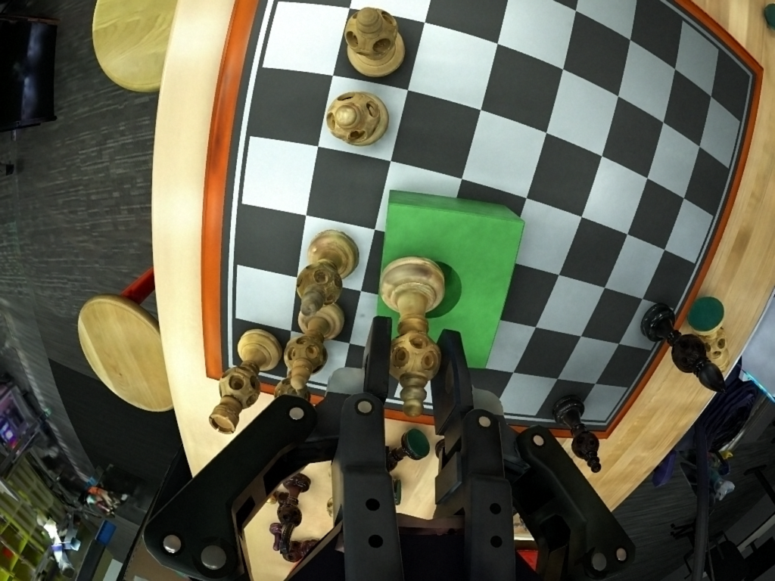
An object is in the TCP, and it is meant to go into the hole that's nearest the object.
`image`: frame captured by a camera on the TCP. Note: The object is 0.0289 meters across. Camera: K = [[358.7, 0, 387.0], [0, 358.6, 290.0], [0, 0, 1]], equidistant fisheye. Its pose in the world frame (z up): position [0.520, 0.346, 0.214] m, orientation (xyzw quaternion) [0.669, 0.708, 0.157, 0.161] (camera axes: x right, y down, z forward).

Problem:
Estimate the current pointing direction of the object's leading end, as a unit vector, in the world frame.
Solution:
[-0.33, 0.00, -0.94]
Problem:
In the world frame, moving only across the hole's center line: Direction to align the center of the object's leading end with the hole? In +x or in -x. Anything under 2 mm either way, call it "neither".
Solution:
+x
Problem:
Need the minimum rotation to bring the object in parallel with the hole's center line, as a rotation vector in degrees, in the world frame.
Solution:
[0, -20, 0]
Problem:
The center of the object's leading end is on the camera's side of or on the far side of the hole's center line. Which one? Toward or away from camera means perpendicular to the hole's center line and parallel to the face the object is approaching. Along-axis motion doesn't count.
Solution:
camera's side
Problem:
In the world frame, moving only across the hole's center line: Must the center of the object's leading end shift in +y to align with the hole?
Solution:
yes
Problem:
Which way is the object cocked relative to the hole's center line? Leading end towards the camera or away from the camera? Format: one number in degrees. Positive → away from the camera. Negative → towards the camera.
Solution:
-19
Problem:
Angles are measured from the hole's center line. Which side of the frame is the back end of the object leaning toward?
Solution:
Left
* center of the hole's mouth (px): (429, 290)
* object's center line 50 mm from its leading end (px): (414, 373)
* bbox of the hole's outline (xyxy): [397, 260, 461, 318]
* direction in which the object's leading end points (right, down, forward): [0.03, -0.71, 0.70]
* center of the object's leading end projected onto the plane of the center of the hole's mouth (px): (411, 271)
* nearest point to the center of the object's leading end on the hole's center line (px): (431, 298)
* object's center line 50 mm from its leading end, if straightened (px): (419, 340)
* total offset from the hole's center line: 13.9 mm
